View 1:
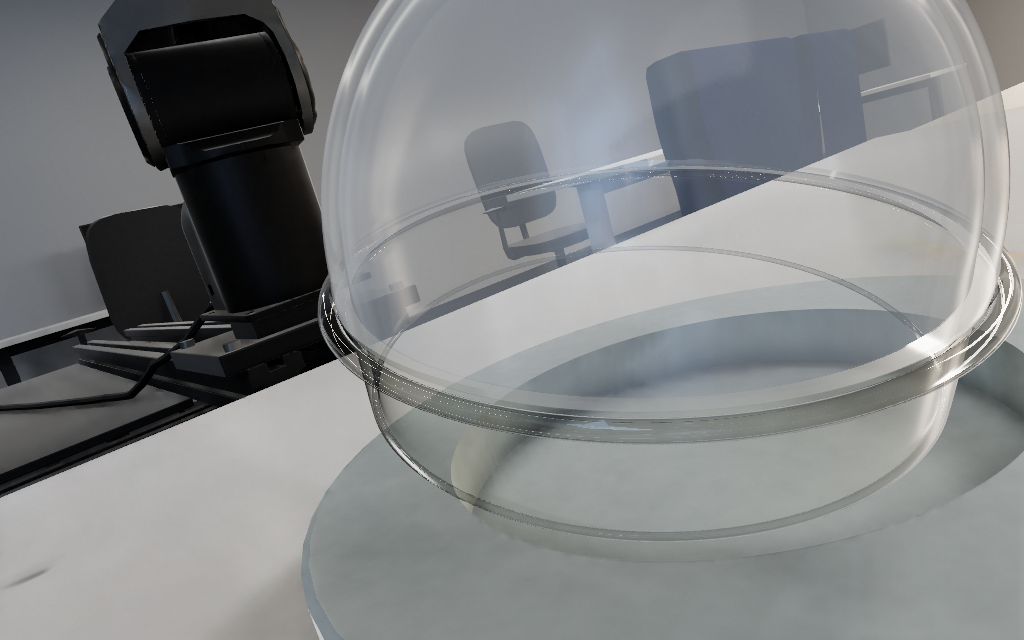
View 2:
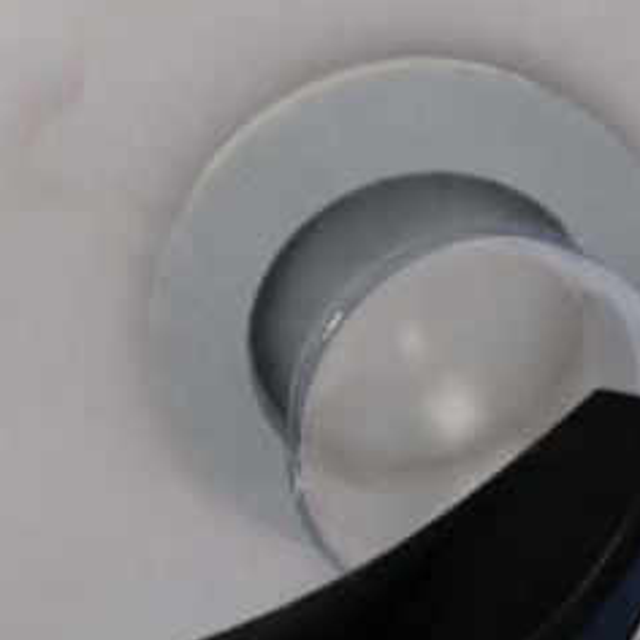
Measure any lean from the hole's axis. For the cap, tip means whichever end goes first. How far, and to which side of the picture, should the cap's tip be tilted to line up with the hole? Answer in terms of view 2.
16.0° to the right

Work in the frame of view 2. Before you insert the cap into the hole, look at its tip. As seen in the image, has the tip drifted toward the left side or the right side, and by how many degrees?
The left side, 16.0 degrees

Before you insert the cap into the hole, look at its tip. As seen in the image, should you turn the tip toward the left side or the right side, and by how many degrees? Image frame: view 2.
The right side, 16.0 degrees

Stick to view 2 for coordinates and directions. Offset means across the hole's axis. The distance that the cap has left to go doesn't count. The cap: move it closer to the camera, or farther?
Closer

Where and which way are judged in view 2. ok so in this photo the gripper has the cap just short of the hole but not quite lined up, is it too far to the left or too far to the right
too far to the right

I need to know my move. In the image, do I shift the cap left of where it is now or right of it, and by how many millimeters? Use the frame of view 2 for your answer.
Left of it, 2 mm

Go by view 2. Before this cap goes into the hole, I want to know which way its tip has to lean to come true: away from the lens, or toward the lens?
Toward the lens
